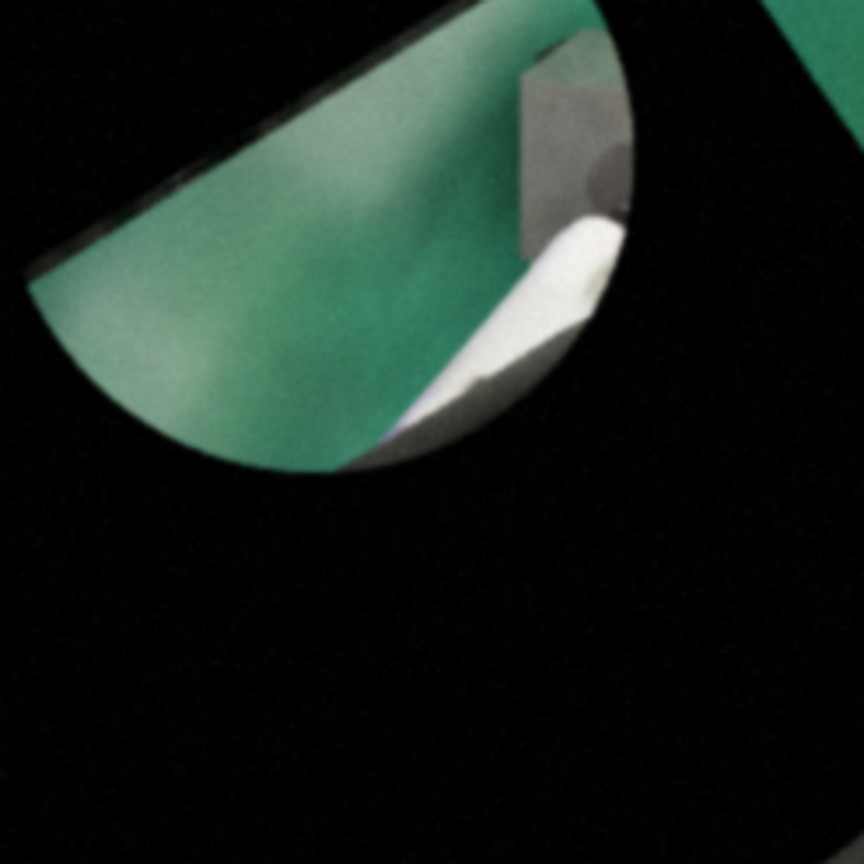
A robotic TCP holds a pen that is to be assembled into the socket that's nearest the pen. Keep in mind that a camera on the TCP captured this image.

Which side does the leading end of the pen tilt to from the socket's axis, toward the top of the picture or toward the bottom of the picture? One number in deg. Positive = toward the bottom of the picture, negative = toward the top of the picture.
0
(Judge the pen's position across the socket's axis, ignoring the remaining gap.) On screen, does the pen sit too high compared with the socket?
No
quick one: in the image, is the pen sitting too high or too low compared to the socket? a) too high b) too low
b
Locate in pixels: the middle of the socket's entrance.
(632, 188)
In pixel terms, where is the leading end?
(628, 211)
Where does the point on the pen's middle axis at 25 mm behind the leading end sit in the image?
(588, 267)
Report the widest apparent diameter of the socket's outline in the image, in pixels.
97
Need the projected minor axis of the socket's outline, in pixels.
86
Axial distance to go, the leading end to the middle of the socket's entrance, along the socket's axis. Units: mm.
1 mm
